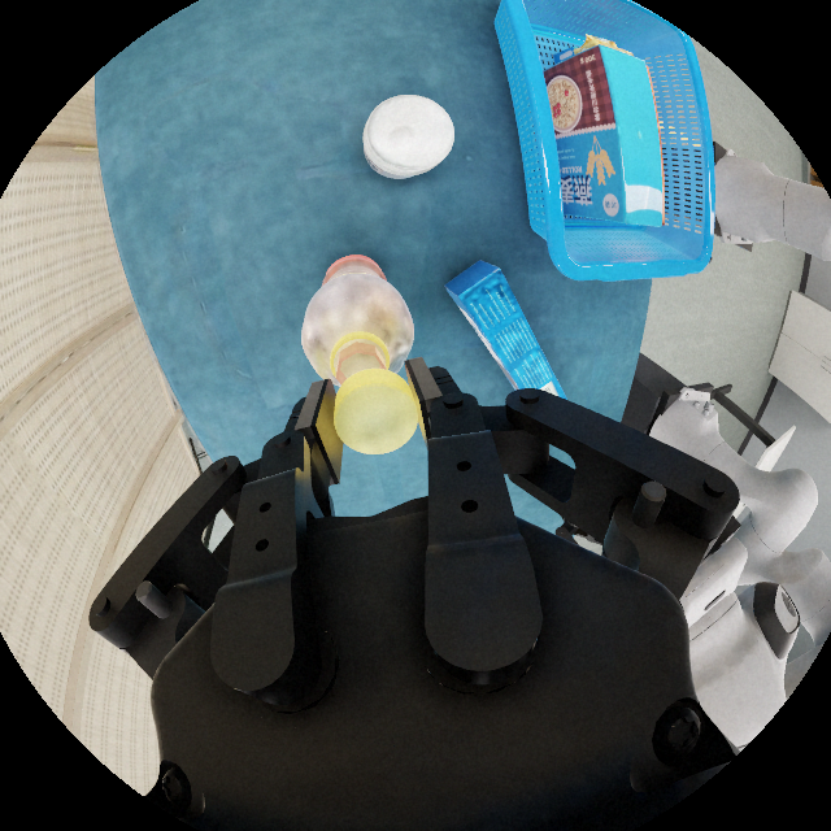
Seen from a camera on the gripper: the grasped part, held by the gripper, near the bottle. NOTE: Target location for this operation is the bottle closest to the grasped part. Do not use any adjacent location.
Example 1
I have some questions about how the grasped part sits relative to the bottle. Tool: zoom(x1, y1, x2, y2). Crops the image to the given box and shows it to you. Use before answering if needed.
zoom(250, 240, 440, 430)
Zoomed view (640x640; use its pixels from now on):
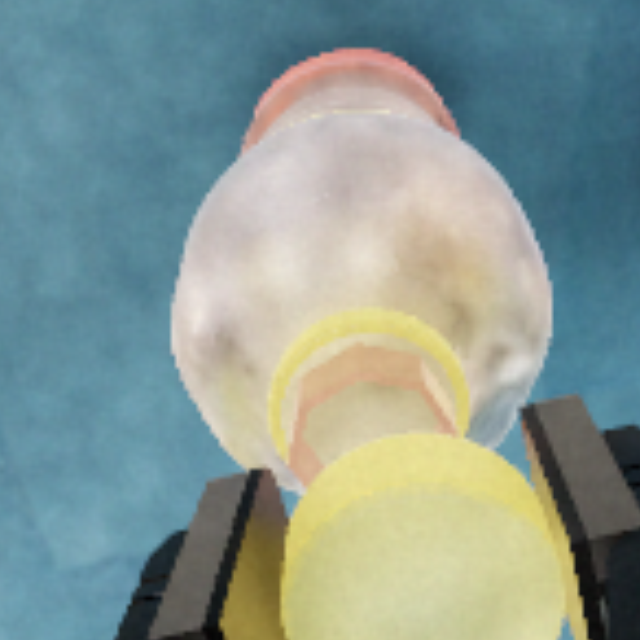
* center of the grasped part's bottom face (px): [417, 549]
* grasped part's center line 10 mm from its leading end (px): [423, 596]
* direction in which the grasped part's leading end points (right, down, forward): [-0.17, -0.52, 0.84]
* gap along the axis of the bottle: 0.032 m
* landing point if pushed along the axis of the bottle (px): [399, 424]
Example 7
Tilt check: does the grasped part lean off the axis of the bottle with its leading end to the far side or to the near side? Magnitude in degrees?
far side, 3 degrees
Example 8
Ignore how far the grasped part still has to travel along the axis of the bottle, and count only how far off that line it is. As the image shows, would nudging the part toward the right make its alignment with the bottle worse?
Yes
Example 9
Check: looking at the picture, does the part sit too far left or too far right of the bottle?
Too far right
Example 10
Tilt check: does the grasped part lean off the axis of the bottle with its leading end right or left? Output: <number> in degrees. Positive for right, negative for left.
1
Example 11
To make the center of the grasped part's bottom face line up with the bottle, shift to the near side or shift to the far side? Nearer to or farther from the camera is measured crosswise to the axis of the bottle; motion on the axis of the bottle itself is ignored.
far side
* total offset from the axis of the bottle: 0.005 m
